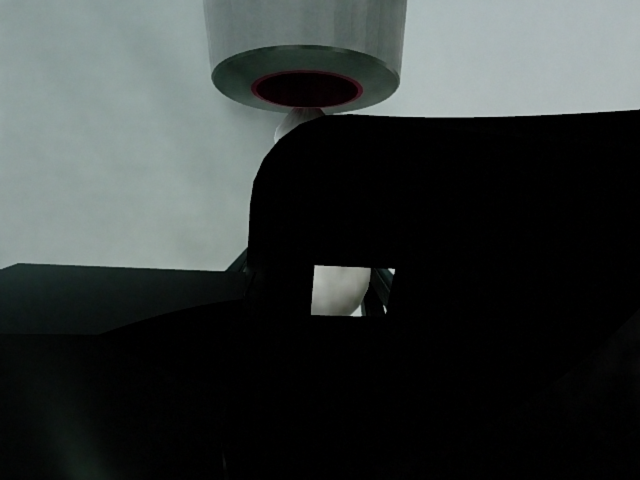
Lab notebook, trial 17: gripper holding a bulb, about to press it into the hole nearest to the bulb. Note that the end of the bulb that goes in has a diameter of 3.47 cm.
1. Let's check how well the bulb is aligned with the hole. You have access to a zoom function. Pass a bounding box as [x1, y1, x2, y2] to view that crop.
[220, 0, 430, 210]
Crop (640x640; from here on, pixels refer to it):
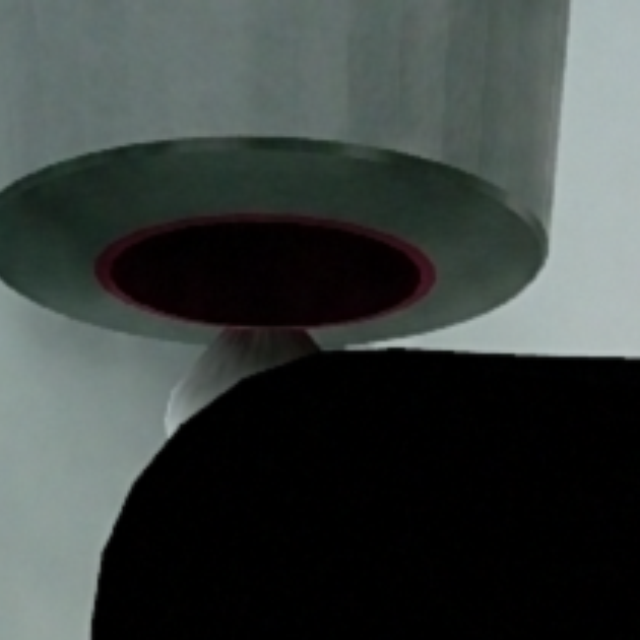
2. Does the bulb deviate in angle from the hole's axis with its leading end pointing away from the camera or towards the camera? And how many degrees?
towards, 14 degrees
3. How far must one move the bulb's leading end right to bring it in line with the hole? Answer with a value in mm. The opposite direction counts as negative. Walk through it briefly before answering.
Leading end at [264, 329], hole at [267, 285]
Gap along the axis ≈ 3.6 mm
Pushed straight in, it lands at [264, 295]
Its miss has a component of 3.1 px left
Scale that way ≈ 8.35 px/mm
Offset = 3.1 / 8.35 = 0.4 mm
Final answer: 0.4
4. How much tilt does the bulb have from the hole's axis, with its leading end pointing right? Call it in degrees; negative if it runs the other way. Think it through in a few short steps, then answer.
Leading end at [264, 329]
10 mm back along its center line: [266, 416]
If it were straight, that would be at [266, 416]
The difference has a component of 0.2 px right
At about 7.71 px/mm, that's 0.2 / 7.71 = 0.0 mm
Its tail end leans asin(0.0 / 10) = 0° that way
Final answer: 0
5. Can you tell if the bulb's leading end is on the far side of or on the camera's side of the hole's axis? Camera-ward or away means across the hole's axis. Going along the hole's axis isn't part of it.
far side
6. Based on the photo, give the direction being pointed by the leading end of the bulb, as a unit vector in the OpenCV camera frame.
[0.01, -0.86, -0.51]
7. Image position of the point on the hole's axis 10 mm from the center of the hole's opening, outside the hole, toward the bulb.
[268, 379]
